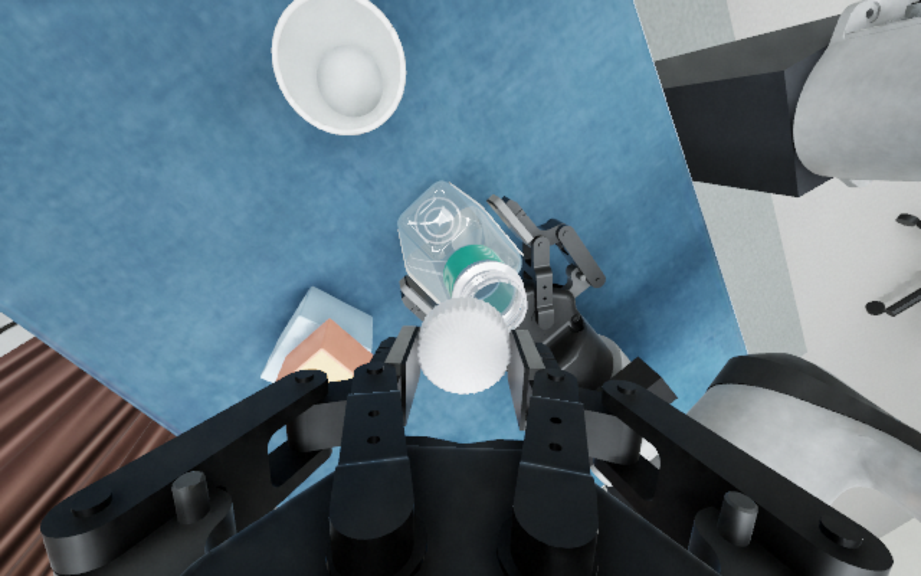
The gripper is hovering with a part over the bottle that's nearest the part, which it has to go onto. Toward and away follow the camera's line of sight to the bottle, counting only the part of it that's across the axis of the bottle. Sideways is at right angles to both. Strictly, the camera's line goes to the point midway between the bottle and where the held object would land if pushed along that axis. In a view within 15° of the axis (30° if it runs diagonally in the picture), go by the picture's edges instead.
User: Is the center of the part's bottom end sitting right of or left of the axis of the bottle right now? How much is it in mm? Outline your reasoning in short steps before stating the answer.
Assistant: Leading end at x=464, y=338, bottle at x=496, y=309
Gap along the axis ≈ 22.3 mm
Pushed straight on, it lands at x=454, y=315
Its miss has a component of 40.0 px left
Scale that way ≈ 2.14 px/mm
Offset = 40.0 / 2.14 = 18.7 mm
Answer: Left, 18.7 mm

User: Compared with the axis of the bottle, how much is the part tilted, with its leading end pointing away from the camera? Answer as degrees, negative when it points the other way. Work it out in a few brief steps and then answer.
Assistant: Leading end at x=464, y=338
10 mm back along its center line: x=464, y=348
If it were straight, that would be at x=469, y=351
The difference has a component of 4.1 px toward the camera
At about 2.19 px/mm, that's 4.1 / 2.19 = 1.9 mm
Its back end leans asin(1.9 / 10) = 11° that way, so its leading end points away from the camera
Answer: 11

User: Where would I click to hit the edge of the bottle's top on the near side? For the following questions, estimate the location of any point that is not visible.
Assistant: x=483, y=283

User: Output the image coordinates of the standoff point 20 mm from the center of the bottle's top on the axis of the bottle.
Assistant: x=509, y=328

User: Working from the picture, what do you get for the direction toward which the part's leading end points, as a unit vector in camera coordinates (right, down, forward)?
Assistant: [0.02, -0.27, 0.96]

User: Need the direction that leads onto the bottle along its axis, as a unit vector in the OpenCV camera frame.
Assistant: [-0.19, -0.37, 0.91]

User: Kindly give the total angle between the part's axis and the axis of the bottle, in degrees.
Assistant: 13°
